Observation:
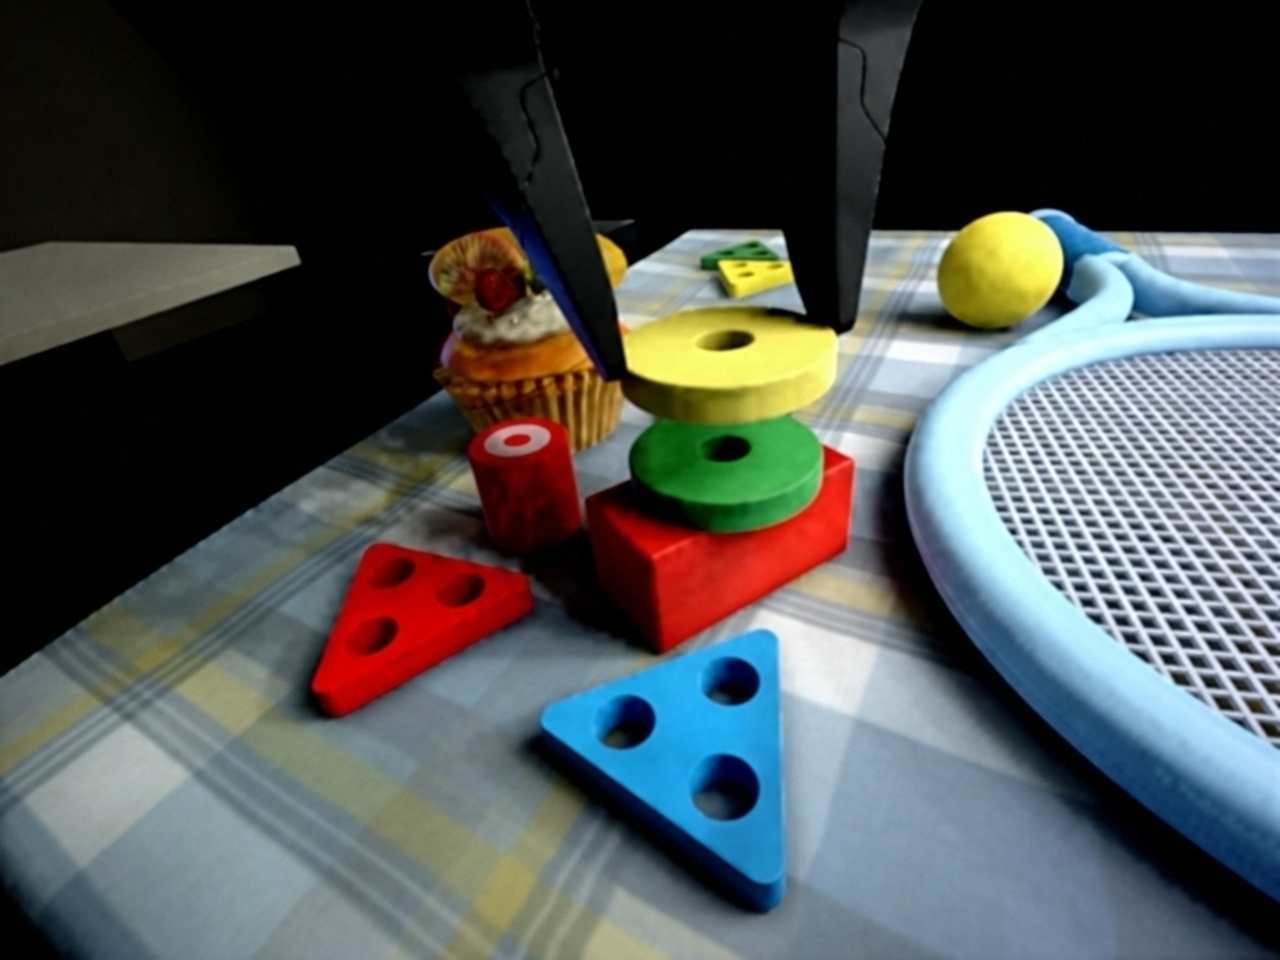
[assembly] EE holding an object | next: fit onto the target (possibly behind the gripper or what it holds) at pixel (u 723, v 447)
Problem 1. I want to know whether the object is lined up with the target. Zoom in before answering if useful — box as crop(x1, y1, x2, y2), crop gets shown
crop(530, 260, 890, 620)
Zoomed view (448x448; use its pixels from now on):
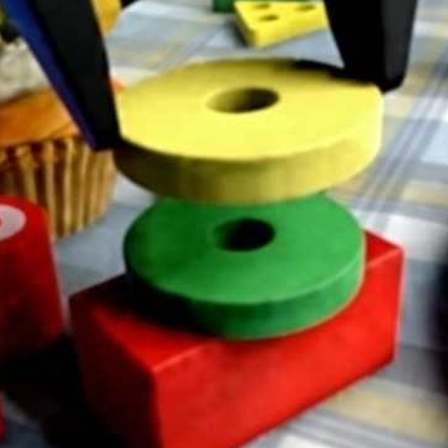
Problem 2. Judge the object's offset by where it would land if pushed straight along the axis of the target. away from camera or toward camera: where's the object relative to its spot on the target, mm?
toward camera, 3.1 mm
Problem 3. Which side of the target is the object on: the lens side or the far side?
the lens side
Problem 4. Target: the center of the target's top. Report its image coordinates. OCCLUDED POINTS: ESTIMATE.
(240, 233)
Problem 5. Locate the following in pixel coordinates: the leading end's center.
(241, 144)
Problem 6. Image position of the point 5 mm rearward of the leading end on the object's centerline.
(241, 115)
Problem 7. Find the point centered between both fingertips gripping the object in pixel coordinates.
(255, 120)
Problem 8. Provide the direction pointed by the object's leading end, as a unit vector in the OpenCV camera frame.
[0.10, 0.84, 0.54]
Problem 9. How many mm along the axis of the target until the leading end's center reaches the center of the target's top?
19.0 mm
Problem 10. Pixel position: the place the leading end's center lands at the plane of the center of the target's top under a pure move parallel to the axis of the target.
(244, 241)
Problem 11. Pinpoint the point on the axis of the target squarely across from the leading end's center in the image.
(237, 136)
